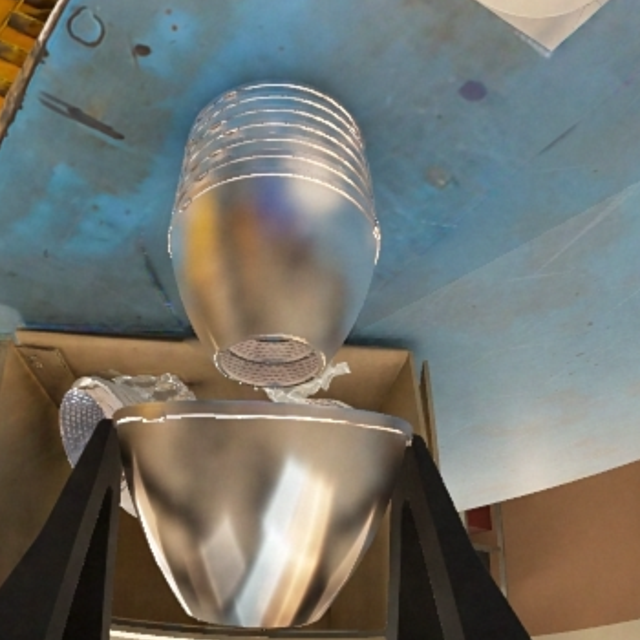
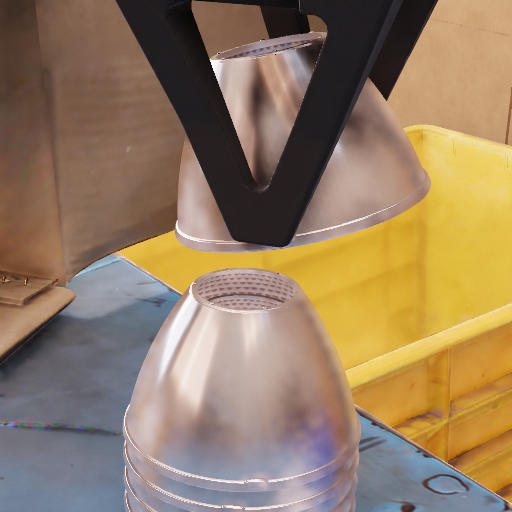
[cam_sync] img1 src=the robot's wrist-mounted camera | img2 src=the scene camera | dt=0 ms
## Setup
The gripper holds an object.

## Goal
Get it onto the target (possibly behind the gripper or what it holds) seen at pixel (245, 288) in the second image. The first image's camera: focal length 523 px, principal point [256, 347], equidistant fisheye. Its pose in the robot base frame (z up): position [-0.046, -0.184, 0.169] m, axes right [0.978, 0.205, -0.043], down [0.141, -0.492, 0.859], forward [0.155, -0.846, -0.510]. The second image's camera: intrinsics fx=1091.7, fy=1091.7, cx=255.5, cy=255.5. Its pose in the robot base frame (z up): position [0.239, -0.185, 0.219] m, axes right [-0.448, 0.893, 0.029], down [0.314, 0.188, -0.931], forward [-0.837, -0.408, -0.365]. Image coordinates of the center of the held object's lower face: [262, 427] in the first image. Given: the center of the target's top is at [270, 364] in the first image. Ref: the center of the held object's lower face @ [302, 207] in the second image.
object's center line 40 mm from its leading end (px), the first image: [254, 593]
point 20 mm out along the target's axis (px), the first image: [267, 429]
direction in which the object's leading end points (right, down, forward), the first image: [0.05, -0.96, 0.28]
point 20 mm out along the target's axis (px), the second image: [247, 222]
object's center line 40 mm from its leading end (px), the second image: [272, 64]
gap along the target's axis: 25.7 mm
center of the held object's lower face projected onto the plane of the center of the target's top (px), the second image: [298, 292]
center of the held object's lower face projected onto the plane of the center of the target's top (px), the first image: [265, 337]
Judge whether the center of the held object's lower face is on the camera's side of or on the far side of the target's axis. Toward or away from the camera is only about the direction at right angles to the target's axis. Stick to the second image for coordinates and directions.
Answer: camera's side
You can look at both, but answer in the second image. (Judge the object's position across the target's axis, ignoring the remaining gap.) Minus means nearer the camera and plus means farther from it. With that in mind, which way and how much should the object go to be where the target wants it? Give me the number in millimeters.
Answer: +2.0 mm
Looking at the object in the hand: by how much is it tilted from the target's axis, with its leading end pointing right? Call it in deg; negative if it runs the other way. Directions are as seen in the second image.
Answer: 14
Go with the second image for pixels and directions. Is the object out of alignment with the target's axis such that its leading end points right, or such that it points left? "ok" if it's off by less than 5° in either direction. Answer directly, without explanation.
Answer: right
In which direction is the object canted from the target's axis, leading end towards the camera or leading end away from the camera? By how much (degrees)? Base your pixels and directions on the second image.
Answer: towards, 4°
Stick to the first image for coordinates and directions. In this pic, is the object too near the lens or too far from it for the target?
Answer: Too near
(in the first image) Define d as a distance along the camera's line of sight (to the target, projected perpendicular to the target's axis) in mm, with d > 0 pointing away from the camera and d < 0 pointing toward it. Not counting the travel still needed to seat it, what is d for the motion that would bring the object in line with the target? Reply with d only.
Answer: 15.0
